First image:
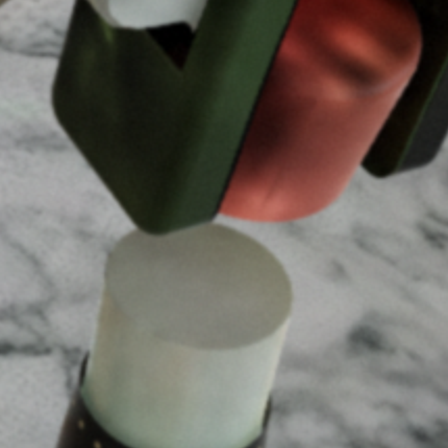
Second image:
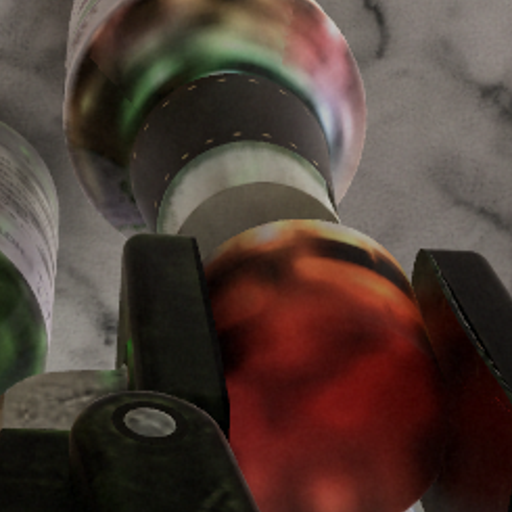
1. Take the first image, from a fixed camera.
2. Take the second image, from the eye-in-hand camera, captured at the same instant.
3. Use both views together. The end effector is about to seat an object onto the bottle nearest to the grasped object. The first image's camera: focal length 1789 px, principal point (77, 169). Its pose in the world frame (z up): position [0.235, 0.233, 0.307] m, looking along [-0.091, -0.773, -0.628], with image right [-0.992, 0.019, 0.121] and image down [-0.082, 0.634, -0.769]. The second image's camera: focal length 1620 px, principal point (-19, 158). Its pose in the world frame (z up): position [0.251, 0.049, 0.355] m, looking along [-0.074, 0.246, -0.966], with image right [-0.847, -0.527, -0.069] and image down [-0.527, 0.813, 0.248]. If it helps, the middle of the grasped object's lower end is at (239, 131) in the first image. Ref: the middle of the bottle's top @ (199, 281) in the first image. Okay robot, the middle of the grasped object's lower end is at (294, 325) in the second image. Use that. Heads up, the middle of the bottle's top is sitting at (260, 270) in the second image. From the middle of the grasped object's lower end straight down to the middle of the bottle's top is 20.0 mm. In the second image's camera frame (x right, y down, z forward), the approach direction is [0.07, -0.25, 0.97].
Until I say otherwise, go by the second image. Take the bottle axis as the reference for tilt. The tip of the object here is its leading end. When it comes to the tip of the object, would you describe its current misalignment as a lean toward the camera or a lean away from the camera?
Toward
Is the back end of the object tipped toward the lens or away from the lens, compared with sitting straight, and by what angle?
Away from the lens, 10°
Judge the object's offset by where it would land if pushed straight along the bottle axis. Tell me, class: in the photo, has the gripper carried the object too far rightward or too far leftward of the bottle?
It has carried it too far rightward.
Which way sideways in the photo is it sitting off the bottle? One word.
right
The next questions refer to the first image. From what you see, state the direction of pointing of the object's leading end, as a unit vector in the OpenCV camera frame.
[-0.24, 0.66, 0.71]
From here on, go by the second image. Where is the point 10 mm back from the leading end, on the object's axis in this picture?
(308, 377)
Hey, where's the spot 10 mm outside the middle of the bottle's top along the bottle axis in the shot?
(269, 299)
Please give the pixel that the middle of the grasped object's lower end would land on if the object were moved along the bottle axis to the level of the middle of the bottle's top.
(274, 265)
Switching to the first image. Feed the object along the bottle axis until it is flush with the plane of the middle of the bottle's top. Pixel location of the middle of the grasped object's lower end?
(207, 273)
